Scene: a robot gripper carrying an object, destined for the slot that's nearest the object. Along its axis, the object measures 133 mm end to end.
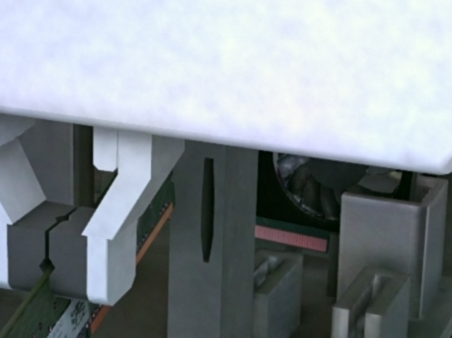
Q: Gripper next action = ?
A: Swing the object's back end 14.3° up in the image, pivoting on its leading end. Move the object 6.0 mm right and 18.8 mm down in the image. Then slide it straight in.
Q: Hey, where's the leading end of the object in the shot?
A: [169, 158]
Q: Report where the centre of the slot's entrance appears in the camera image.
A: [207, 210]
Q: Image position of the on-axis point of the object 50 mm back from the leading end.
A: [97, 263]
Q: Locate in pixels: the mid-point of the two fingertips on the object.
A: [63, 292]
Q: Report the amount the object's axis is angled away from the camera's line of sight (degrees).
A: 39.3°
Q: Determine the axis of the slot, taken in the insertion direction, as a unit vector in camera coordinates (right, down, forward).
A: [0.31, -0.27, 0.91]
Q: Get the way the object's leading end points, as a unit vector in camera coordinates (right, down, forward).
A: [0.29, -0.50, 0.82]
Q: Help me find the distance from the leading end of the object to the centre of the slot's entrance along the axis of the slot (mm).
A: 12.0 mm
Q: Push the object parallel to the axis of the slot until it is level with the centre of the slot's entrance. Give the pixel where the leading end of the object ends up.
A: [186, 145]
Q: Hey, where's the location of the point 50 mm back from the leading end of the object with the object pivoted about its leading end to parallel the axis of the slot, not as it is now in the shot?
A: [91, 218]
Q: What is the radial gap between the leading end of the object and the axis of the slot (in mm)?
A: 19.7 mm
